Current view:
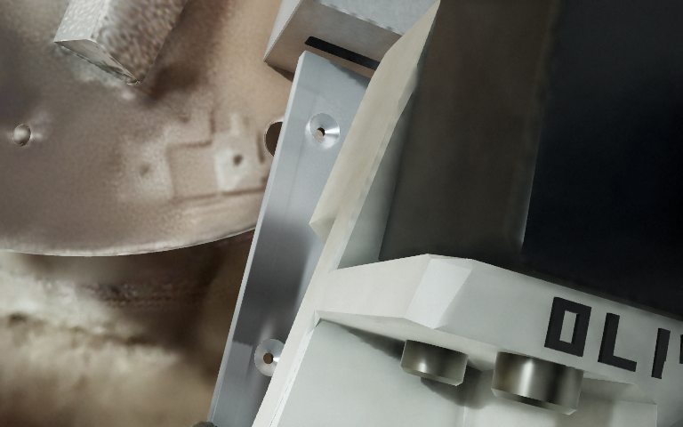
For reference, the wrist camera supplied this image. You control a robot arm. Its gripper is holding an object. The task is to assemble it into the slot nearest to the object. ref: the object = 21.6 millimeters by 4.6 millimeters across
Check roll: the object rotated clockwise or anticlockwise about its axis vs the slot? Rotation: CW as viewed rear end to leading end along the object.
Clockwise

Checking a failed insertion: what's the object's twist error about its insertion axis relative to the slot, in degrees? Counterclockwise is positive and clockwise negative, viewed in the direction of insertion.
-7°

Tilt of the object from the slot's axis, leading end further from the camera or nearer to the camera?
Further

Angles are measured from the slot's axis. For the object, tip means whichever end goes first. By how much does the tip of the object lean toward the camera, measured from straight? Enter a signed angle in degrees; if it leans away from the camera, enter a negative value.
-18°

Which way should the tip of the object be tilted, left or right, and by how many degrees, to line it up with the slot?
Right, 4 degrees

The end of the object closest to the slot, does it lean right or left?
It leans left.

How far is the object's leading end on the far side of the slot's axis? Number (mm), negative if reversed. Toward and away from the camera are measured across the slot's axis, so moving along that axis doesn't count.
-0.1
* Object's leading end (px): [336, 67]
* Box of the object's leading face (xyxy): [299, 48, 372, 85]
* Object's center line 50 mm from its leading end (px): [298, 228]
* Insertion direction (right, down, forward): [0.29, -0.95, 0.06]
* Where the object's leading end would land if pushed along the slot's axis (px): [340, 52]
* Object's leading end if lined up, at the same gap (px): [346, 70]
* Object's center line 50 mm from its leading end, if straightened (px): [284, 234]
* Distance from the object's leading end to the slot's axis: 3.1 mm
